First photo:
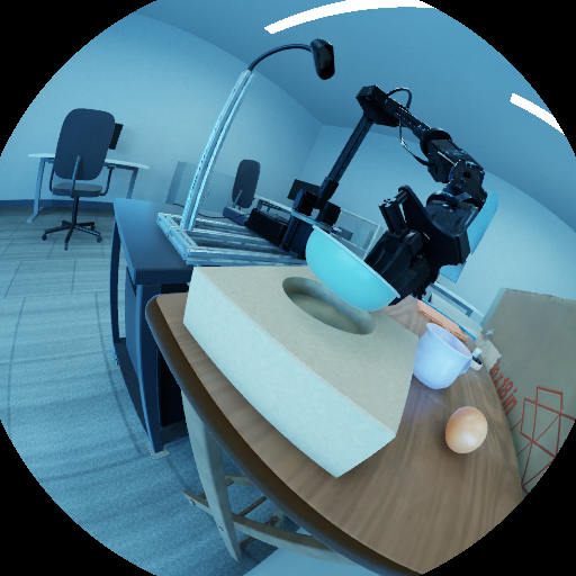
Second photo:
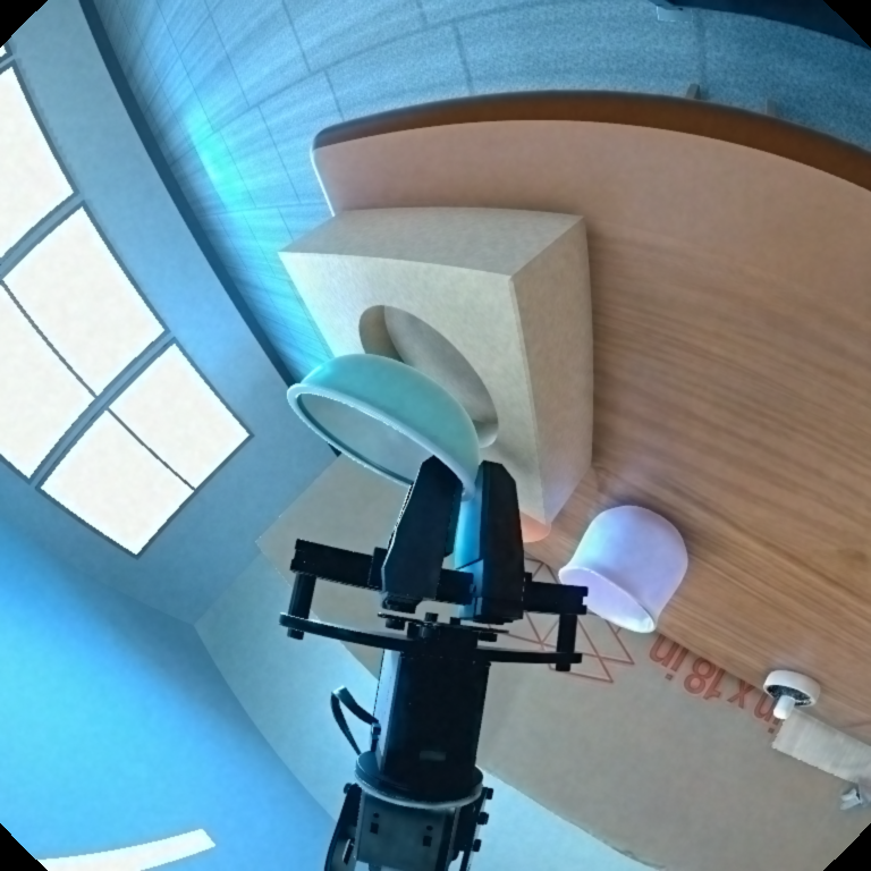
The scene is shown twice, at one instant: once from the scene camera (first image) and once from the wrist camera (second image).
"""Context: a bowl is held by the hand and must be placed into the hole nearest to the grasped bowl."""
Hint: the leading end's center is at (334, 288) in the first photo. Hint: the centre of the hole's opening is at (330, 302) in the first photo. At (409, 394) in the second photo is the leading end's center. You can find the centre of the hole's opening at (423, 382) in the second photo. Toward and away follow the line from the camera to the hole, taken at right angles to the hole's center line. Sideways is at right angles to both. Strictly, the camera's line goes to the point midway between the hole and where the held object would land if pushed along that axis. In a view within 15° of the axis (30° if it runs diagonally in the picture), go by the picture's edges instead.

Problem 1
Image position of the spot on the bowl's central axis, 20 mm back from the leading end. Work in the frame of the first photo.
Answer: (354, 264)
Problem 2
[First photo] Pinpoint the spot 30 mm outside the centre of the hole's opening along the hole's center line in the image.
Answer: (351, 261)
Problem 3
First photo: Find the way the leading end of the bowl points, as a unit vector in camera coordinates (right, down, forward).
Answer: [-0.59, 0.76, 0.26]
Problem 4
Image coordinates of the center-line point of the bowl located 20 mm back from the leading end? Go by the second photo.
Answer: (382, 441)
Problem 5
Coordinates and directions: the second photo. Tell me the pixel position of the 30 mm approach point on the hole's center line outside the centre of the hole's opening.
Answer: (366, 437)
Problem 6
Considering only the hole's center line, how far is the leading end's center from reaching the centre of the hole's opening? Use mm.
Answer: 8.6 mm
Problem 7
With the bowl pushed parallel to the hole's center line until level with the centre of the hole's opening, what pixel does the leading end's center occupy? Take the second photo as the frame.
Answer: (425, 378)
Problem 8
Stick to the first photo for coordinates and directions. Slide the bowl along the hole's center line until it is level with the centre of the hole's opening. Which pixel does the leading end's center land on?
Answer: (329, 299)
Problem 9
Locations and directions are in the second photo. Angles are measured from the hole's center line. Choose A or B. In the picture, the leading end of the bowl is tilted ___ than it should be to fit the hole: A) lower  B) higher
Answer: B
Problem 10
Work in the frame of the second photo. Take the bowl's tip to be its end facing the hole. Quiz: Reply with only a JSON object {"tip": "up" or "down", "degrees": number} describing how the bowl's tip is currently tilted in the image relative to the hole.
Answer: {"tip": "up", "degrees": 15}
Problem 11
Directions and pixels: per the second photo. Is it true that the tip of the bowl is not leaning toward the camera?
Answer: Yes
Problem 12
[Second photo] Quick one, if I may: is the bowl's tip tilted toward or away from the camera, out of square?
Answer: Away
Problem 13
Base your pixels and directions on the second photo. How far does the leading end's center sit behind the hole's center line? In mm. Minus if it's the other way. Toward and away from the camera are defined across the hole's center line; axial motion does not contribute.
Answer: -3.5
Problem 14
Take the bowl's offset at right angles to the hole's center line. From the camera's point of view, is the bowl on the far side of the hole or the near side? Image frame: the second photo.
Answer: The near side
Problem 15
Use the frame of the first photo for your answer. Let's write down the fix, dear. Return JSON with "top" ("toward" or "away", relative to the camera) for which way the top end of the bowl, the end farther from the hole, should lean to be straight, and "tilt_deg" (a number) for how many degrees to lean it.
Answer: {"top": "toward", "tilt_deg": 8}
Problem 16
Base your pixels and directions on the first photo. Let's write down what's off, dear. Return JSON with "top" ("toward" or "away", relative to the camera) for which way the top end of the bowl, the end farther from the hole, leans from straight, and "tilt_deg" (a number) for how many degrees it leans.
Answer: {"top": "away", "tilt_deg": 8}
